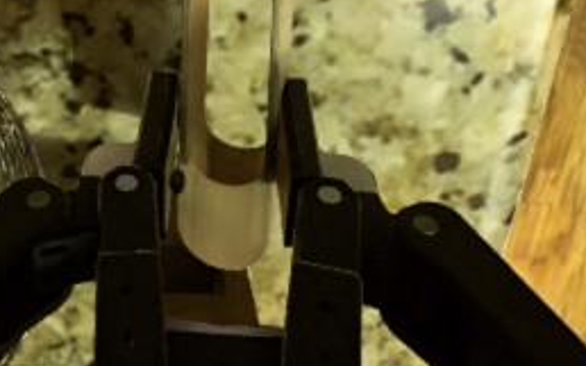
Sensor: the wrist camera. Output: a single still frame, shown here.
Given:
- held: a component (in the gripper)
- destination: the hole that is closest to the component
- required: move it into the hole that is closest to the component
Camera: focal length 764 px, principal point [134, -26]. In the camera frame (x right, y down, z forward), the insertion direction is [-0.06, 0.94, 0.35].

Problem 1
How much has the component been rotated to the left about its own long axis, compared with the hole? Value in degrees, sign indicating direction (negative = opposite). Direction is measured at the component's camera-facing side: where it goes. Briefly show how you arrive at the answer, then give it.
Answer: Across its leading end, its midline runs from [207, 242] to [249, 252]
Matched to the hole, that would run from [206, 247] to [249, 247]
So it's rolled about 20° to the left
=> 20
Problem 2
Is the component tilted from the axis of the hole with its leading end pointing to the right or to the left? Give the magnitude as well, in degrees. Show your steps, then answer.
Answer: Leading end at [228, 247]
50 mm back along its center line: [235, 85]
If it were straight, that would be at [248, 86]
The difference has a component of 12.8 px to the left
At about 4.0 px/mm, that's 12.8 / 4.0 = 3.2 mm
Its back end leans asin(3.2 / 50) = 4° that way, so its leading end points to the right
=> 4 degrees right
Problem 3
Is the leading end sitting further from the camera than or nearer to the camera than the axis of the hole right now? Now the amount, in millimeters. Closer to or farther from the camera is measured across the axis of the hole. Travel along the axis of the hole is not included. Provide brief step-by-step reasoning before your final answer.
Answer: Leading end at [228, 247], hole at [178, 268]
Gap along the axis ≈ 13.3 mm
Pushed straight in, it lands at [223, 285]
Its miss has a component of 9.8 px nearer to the camera
Scale that way ≈ 2.48 px/mm
Offset = 9.8 / 2.48 = 4.0 mm
=> 4.0 mm nearer
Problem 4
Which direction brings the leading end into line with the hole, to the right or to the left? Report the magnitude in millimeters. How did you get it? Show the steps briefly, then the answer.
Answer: Leading end at [228, 247], hole at [178, 268]
Gap along the axis ≈ 13.3 mm
Pushed straight in, it lands at [223, 285]
Its miss has a component of 46.4 px to the right
Scale that way ≈ 3.55 px/mm
Offset = 46.4 / 3.55 = 13.1 mm
=> 13.1 mm left
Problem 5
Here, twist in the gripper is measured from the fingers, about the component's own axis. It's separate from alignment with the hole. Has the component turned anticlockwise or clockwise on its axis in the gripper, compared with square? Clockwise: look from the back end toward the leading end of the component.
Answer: clockwise
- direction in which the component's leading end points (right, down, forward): [0.00, 0.94, 0.34]
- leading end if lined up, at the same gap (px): [182, 230]
